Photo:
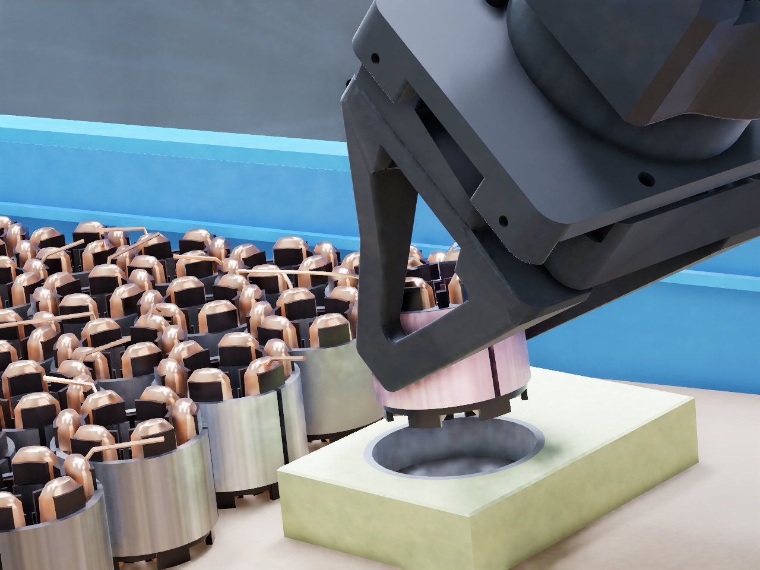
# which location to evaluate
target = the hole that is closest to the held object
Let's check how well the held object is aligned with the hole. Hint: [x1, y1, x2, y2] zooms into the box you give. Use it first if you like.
[310, 140, 740, 570]
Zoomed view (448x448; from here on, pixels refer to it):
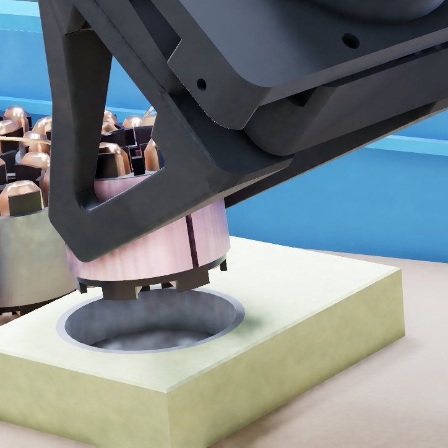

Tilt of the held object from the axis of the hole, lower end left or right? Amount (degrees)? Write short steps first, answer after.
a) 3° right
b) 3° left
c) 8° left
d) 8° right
Lower end at (153, 277)
30 mm back along its center line: (133, 151)
If it were straight, that would be at (142, 153)
The difference has a component of 8.1 px left
At about 4.42 px/mm, that's 8.1 / 4.42 = 1.8 mm
Its tail end leans asin(1.8 / 30) = 3° that way, so its lower end points right
Final answer: a

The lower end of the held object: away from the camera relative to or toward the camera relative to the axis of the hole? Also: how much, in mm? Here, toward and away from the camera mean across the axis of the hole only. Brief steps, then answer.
Lower end at (153, 277), hole at (150, 318)
Gap along the axis ≈ 7.2 mm
Pushed straight in, it lands at (155, 307)
Its miss has a component of 10.7 px away from the camera
Scale that way ≈ 1.53 px/mm
Offset = 10.7 / 1.53 = 7.0 mm
Final answer: away, 7.0 mm

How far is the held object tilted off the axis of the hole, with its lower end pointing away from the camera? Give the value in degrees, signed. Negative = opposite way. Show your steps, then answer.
Lower end at (153, 277)
30 mm back along its center line: (133, 151)
If it were straight, that would be at (142, 153)
The difference has a component of 3.3 px away from the camera
At about 1.28 px/mm, that's 3.3 / 1.28 = 2.6 mm
Its tail end leans asin(2.6 / 30) = 5° that way, so its lower end points toward the camera
Final answer: -5

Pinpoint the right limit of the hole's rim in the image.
(236, 311)
